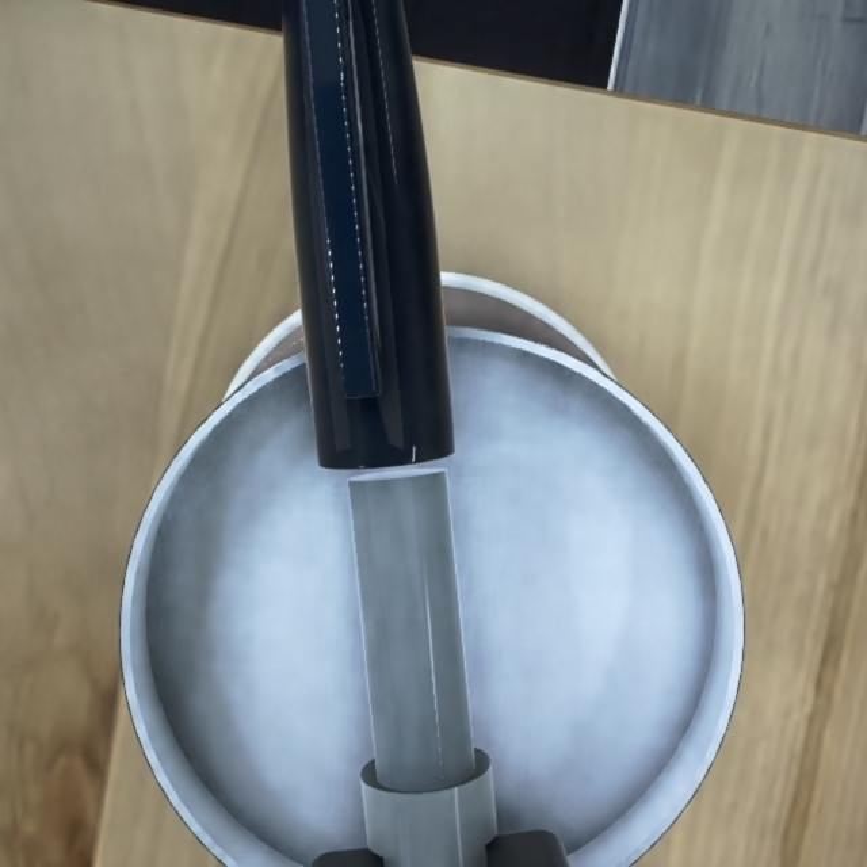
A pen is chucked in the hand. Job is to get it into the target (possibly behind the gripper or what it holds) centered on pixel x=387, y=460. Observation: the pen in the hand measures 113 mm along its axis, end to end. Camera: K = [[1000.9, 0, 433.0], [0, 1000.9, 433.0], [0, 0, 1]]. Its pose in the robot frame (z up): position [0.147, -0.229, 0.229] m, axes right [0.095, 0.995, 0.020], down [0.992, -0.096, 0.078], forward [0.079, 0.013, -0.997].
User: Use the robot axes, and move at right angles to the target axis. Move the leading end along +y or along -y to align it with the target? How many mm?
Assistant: -y, 0.7 mm

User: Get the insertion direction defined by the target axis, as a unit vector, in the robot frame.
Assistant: [-1.00, 0.00, 0.00]

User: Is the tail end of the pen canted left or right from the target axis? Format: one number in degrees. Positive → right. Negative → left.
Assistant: 0

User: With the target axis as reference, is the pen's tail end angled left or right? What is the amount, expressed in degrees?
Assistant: 0°

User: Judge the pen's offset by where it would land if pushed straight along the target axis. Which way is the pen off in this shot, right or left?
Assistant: It's off to the right.

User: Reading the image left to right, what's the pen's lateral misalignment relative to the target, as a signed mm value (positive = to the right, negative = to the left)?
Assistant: +0.7 mm

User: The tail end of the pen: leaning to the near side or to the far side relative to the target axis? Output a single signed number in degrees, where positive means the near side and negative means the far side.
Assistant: 2

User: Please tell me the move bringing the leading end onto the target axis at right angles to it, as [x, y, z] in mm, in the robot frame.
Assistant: [0.0, -0.7, -0.1]

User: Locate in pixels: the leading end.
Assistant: (396, 474)

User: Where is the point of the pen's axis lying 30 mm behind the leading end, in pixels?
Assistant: (429, 803)

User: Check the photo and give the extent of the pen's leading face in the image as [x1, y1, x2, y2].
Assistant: [346, 468, 446, 480]

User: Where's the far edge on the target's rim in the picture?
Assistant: (387, 455)

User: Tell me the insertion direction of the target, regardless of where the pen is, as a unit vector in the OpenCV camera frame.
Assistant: [-0.09, -0.99, -0.08]

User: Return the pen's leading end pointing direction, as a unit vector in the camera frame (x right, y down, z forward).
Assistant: [-0.10, -0.99, -0.04]

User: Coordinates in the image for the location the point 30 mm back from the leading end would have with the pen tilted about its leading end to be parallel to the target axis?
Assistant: (428, 797)

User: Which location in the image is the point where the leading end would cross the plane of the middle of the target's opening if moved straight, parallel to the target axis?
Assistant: (395, 459)
